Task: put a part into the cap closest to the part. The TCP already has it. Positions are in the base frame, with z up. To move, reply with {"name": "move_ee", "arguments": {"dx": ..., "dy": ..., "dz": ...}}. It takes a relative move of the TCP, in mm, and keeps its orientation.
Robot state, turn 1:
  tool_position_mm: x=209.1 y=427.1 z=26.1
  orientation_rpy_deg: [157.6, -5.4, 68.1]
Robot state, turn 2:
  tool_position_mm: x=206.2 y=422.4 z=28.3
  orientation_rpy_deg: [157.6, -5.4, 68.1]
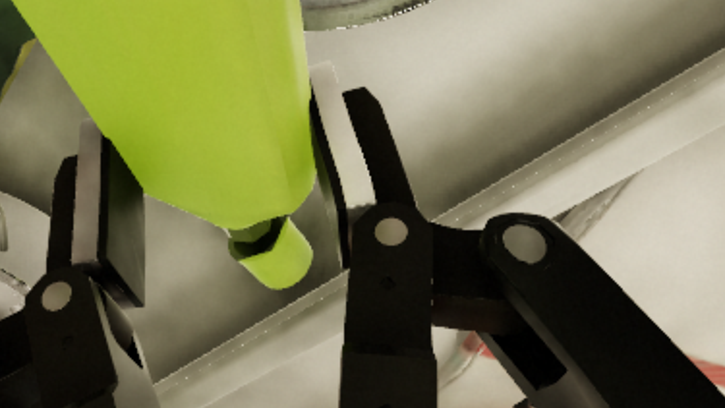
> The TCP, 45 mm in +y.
{"name": "move_ee", "arguments": {"dx": 0.0, "dy": 45.0, "dz": 0.0}}
